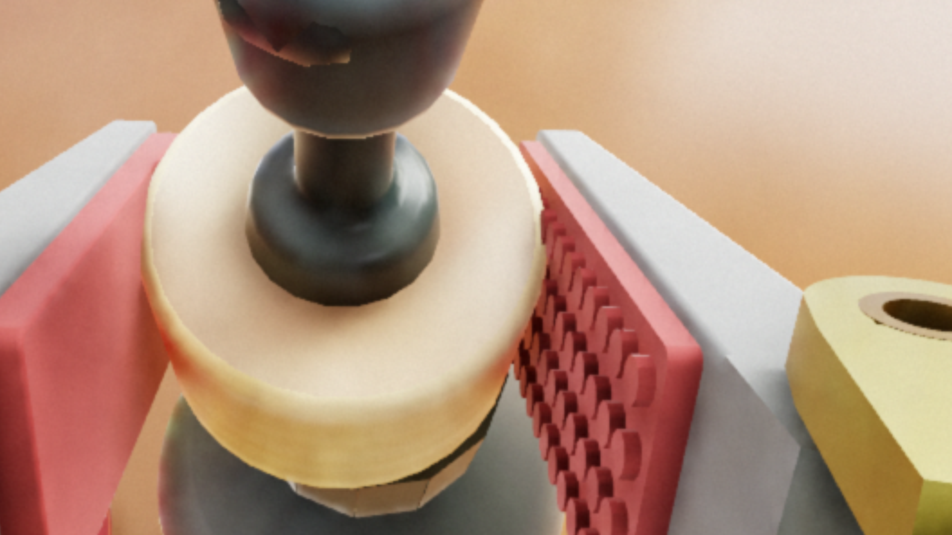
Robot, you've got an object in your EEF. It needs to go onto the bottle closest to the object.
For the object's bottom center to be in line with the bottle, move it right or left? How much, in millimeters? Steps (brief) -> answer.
Bottom at (340, 330), bottle at (373, 357)
Gap along the axis ≈ 8.4 mm
Pushed straight on, it lands at (339, 356)
Its miss has a component of 34.0 px left
Scale that way ≈ 8.41 px/mm
Offset = 34.0 / 8.41 = 4.0 mm
Answer: right, 4.0 mm
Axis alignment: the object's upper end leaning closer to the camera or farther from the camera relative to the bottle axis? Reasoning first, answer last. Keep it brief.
If it were straight, the object would be seen about 22° from end-on
It's seen about 27° from end-on
Its upper end leans 27 - 22 = 5° farther from the camera, so its bottom points closer to the camera
Answer: farther
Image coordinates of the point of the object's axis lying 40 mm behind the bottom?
(345, 83)
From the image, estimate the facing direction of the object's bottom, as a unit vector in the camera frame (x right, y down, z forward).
[0.01, 0.39, 0.92]
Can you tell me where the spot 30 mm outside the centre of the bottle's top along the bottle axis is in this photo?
(387, 243)
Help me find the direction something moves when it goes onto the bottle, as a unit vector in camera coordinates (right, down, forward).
[0.01, 0.31, 0.95]
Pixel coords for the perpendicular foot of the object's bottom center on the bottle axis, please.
(376, 331)
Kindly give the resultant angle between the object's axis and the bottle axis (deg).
5°
